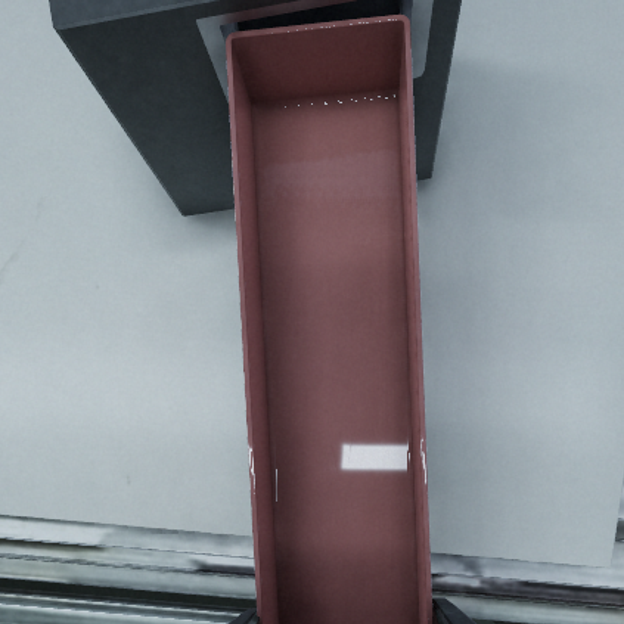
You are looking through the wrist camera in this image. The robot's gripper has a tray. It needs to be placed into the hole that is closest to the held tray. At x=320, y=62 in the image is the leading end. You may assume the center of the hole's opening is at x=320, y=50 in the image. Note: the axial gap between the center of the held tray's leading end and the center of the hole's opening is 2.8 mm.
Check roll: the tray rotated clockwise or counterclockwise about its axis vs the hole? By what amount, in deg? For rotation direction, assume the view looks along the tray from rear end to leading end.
1 degree clockwise
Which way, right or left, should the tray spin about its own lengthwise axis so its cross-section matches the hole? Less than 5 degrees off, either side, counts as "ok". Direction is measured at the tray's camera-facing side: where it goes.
ok
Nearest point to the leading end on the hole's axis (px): x=321, y=62
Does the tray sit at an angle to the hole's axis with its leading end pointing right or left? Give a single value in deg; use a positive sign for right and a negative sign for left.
3
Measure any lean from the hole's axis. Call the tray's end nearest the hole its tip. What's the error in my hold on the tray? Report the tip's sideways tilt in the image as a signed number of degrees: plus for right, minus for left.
3°
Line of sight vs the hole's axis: 52 degrees
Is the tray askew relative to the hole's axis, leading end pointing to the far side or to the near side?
Far side
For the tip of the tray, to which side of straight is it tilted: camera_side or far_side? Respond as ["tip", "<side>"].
["tip", "far_side"]
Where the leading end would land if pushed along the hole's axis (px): x=319, y=51
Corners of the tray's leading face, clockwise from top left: x=225, y=31, x=408, y=12, x=403, y=89, x=247, y=105
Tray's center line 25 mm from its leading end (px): x=325, y=159
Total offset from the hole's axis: 0.2 mm
